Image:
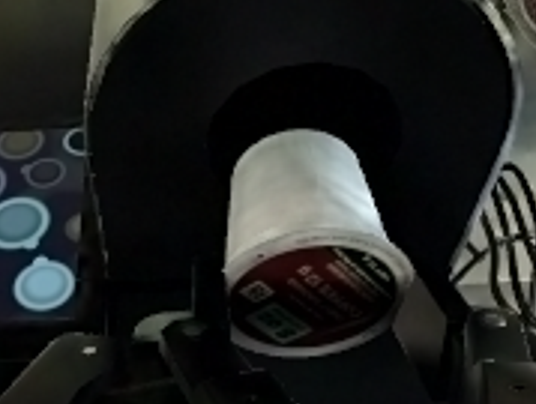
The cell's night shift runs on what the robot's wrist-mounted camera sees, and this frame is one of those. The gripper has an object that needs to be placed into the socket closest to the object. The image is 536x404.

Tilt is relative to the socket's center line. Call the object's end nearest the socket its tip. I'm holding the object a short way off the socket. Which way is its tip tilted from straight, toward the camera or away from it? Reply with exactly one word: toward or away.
away
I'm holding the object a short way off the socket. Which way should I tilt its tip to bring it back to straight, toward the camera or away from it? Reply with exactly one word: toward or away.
toward
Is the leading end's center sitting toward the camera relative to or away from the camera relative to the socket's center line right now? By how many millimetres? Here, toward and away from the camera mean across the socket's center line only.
9.0 mm away
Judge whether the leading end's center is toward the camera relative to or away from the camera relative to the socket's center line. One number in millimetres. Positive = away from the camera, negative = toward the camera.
+9.0
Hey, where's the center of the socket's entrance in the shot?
(305,142)
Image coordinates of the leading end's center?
(295,174)
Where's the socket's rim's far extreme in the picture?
(318,206)
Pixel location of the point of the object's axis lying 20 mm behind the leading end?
(302,225)
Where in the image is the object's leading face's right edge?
(356,163)
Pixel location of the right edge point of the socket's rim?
(403,122)
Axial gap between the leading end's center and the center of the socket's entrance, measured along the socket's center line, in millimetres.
2.7 mm
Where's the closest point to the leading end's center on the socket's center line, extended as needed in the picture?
(307,149)
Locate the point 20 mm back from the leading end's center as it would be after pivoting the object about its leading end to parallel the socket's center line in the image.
(305,228)
